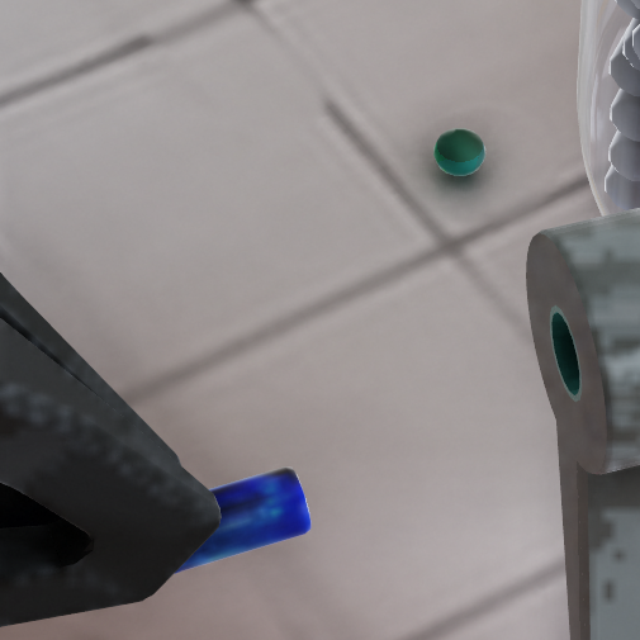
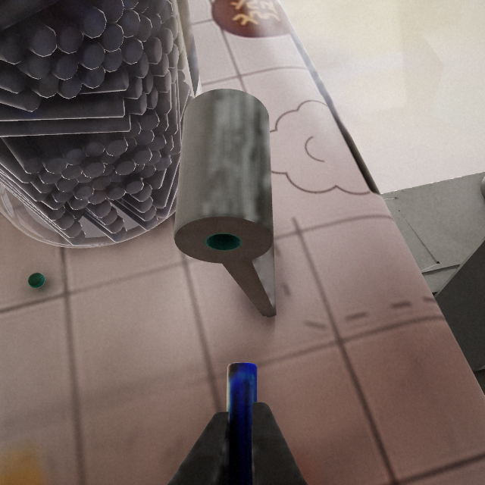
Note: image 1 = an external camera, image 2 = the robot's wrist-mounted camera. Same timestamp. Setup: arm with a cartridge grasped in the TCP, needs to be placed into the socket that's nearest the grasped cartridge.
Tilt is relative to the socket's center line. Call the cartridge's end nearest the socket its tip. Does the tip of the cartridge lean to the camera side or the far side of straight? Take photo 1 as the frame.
It leans to the camera side, by 5°.
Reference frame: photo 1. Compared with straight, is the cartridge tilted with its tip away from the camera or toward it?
It's tilted with its tip toward the camera.
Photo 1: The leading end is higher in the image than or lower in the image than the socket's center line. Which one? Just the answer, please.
lower
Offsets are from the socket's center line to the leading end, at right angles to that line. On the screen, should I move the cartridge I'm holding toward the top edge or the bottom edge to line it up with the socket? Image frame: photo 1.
top
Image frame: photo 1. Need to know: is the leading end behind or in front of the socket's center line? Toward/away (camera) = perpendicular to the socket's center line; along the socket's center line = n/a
behind
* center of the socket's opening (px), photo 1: (565, 353)
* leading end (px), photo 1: (302, 497)
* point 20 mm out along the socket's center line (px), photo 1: (385, 396)
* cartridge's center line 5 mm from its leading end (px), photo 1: (257, 511)
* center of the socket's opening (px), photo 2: (223, 242)
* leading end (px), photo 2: (242, 363)
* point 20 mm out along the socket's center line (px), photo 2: (221, 313)
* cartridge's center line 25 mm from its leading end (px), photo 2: (241, 476)
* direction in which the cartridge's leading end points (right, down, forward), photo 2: [0.01, -0.92, 0.38]
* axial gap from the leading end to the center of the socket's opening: 30.5 mm
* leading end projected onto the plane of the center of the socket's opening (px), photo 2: (242, 254)
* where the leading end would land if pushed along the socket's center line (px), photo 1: (577, 431)
